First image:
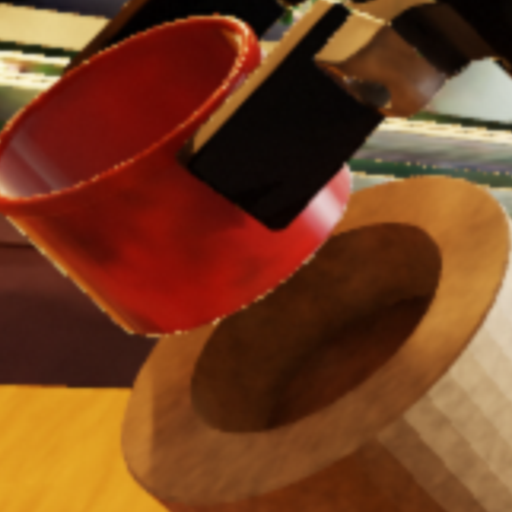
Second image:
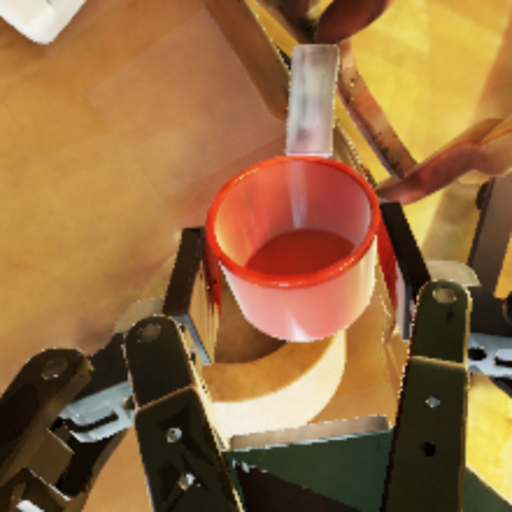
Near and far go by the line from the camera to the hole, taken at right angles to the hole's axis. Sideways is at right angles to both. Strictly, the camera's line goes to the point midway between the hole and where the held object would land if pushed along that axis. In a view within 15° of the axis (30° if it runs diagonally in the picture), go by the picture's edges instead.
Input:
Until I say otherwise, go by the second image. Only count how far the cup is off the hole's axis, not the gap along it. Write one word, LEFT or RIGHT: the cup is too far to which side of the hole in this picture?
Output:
RIGHT
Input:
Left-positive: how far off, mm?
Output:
-25 mm
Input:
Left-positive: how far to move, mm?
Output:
25 mm
